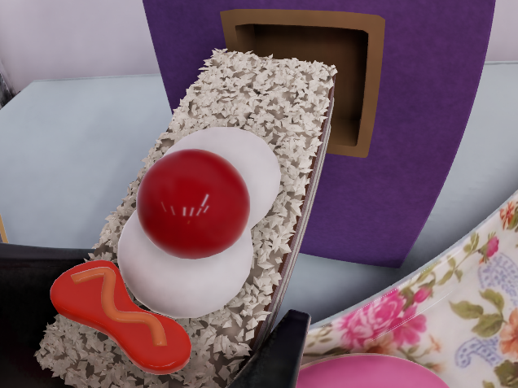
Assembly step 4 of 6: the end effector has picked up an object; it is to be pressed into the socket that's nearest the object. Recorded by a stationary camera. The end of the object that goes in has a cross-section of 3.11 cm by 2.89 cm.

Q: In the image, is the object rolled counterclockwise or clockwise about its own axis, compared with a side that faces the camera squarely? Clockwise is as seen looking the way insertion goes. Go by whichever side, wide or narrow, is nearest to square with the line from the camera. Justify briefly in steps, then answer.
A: Across its leading end, its midline runs from (223,91) to (333,109)
Square to the camera, that would run from (223,80) to (329,120)
So it's rolled about 17° counterclockwise
Answer: counterclockwise

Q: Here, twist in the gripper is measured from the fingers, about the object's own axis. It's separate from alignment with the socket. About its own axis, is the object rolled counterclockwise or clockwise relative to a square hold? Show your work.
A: Across its leading end, its midline runs from (223,91) to (333,109)
Square in the fingers, that would run from (224,95) to (333,105)
So it's rolled about 6° clockwise
Answer: clockwise

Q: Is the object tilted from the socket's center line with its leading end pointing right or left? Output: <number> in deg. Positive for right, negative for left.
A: -5

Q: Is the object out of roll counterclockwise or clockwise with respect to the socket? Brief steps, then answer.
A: Across its leading end, its midline runs from (223,91) to (333,109)
Matched to the socket, that would run from (224,94) to (333,106)
So it's rolled about 4° clockwise
Answer: clockwise

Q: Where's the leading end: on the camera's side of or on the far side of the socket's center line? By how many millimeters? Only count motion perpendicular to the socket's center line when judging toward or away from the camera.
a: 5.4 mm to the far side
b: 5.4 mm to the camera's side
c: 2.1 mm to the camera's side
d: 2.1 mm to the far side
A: d

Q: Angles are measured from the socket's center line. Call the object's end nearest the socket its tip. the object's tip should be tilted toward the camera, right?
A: no

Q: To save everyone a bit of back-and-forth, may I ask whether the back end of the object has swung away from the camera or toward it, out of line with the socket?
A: Away

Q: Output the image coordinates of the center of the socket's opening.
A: (301,88)

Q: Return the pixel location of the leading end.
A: (276,100)

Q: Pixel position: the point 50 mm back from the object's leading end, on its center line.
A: (191,301)

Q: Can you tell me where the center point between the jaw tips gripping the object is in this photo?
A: (203,277)

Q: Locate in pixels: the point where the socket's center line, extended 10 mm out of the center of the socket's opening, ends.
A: (291,111)

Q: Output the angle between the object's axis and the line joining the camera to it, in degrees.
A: 49°

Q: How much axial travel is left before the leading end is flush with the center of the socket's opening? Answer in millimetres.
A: 6.0 mm

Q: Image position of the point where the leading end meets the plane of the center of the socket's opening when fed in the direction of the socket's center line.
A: (283,87)
